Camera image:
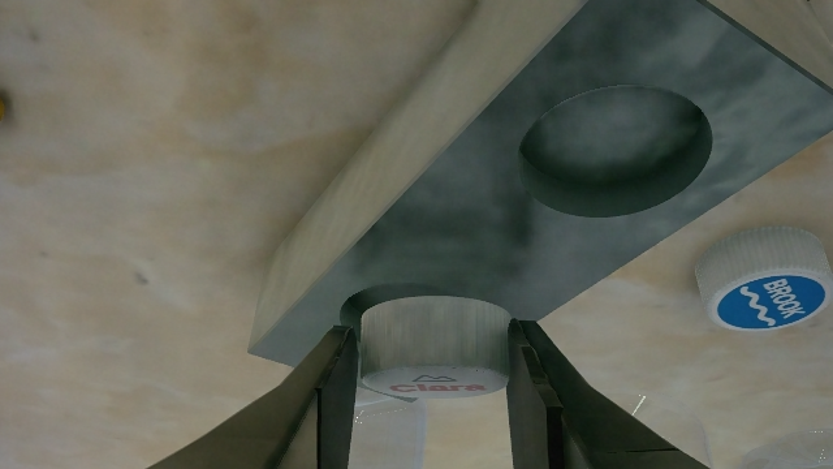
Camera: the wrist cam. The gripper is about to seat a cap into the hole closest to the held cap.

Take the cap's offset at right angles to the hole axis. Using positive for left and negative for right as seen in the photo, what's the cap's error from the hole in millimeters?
-6.0 mm
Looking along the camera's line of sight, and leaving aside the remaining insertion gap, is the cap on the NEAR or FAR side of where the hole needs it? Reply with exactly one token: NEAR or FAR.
NEAR
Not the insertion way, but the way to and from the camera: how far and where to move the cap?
13.2 mm farther from the camera
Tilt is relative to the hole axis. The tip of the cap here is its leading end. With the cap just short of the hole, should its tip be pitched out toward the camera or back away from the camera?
Back away from the camera
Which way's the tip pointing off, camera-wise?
Toward the camera.
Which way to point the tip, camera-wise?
Away from the camera.
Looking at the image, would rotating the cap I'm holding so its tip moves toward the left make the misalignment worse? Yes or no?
Yes
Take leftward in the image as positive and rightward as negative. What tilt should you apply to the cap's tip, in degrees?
-2°
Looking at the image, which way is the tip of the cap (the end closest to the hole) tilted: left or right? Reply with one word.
left
